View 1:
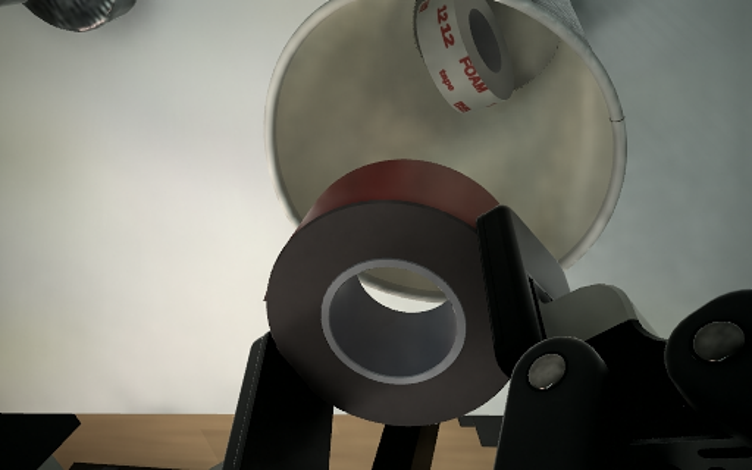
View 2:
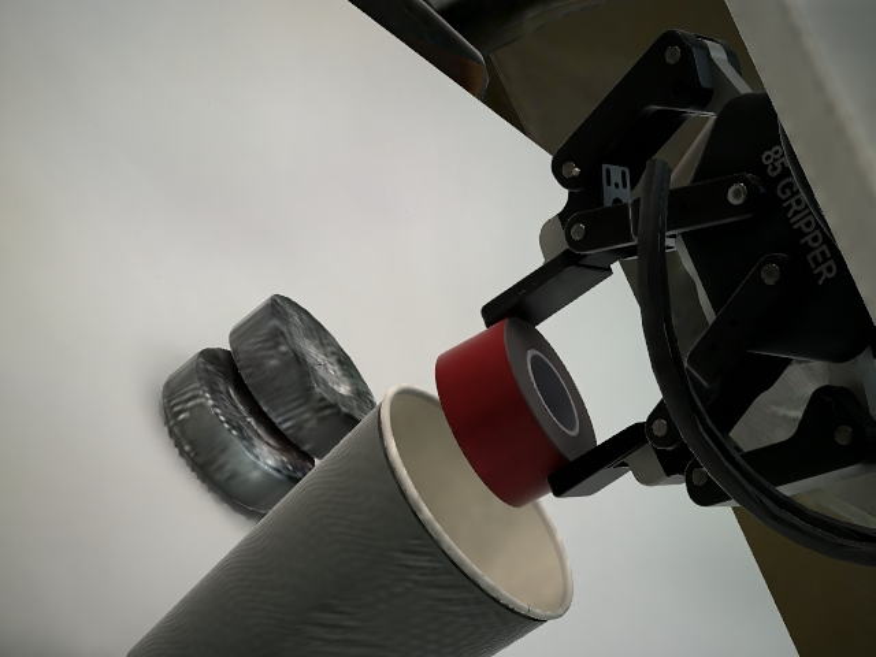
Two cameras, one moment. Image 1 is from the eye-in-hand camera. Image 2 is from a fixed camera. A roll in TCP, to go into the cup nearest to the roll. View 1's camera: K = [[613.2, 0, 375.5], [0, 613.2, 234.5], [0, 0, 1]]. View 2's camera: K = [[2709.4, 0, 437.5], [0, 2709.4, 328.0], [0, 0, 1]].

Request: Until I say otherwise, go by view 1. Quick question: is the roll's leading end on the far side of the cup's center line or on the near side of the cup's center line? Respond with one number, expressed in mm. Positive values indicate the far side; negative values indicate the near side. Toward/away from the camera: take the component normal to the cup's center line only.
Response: 18
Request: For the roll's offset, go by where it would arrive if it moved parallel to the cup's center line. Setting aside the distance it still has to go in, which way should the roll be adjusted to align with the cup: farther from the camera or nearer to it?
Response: Nearer
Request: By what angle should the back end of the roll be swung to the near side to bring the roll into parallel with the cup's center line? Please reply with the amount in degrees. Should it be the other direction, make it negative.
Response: -10
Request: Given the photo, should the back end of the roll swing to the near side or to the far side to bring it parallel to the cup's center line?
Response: Far side
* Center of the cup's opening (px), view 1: [430, 165]
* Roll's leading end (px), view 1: [406, 265]
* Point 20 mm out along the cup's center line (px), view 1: [414, 207]
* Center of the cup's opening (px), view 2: [479, 499]
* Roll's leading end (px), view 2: [482, 429]
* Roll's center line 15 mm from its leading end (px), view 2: [523, 407]
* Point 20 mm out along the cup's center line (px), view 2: [527, 461]
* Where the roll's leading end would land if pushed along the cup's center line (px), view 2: [439, 463]
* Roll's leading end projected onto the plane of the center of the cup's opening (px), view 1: [420, 225]
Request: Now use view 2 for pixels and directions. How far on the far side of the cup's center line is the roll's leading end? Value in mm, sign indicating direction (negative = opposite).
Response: -7
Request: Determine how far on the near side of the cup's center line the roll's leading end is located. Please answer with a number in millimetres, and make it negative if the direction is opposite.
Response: 7
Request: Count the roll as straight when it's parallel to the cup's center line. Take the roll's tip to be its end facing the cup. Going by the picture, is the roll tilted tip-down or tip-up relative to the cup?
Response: tip-up
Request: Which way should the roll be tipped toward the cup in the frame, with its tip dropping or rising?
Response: dropping
